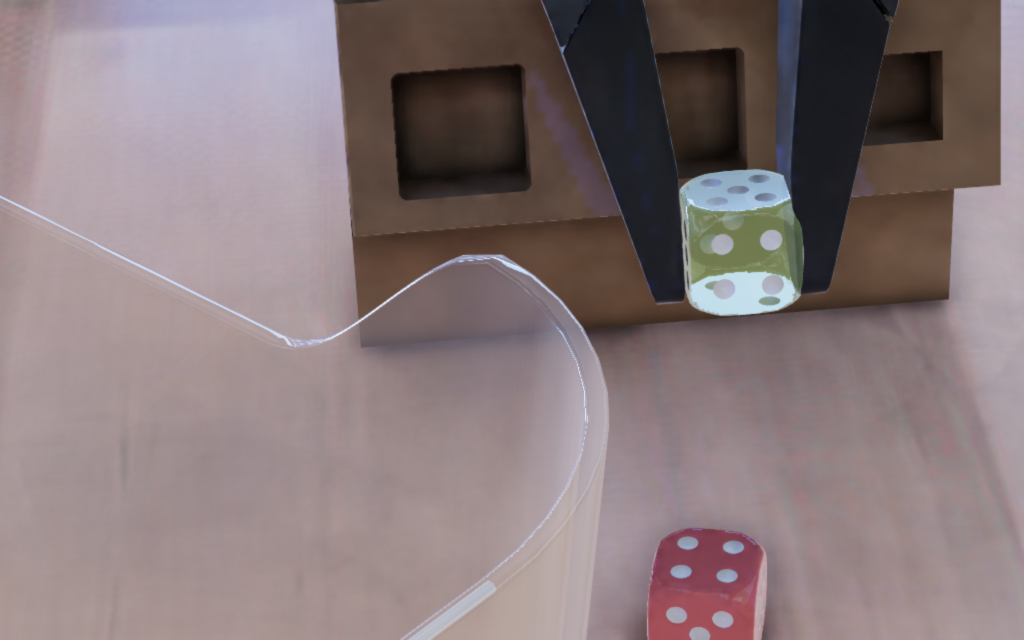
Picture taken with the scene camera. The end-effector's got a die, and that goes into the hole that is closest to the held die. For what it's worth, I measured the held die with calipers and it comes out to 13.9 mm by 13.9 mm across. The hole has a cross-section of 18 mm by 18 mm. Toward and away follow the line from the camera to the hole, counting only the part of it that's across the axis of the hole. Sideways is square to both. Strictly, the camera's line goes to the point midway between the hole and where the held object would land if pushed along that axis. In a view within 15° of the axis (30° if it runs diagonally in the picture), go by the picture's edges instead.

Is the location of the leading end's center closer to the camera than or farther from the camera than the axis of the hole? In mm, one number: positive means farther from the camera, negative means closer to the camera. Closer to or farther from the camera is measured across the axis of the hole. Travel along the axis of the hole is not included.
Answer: 3.2
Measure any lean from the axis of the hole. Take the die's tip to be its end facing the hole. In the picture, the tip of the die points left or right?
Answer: right
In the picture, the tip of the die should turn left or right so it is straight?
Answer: left
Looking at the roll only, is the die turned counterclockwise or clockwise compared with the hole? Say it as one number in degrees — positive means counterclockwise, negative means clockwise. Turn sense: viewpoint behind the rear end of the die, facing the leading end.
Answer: 1
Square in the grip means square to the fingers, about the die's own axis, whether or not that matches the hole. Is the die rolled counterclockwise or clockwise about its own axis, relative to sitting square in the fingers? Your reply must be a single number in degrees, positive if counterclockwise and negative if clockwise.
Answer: -1
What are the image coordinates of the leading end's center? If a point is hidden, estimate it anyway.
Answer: (733,220)
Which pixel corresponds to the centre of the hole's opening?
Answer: (679,115)
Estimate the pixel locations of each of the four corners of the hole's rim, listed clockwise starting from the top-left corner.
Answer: (610,57), (743,46), (747,173), (616,183)
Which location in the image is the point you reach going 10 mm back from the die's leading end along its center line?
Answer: (743,252)
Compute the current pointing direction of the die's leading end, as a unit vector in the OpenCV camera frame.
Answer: [-0.06, -0.42, 0.91]
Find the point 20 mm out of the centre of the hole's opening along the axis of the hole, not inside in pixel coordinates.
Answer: (699,162)
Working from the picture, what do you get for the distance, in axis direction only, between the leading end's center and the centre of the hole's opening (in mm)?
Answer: 35.1
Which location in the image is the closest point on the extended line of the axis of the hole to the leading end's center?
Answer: (715,201)
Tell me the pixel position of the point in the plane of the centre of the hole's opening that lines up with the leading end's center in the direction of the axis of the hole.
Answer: (696,133)
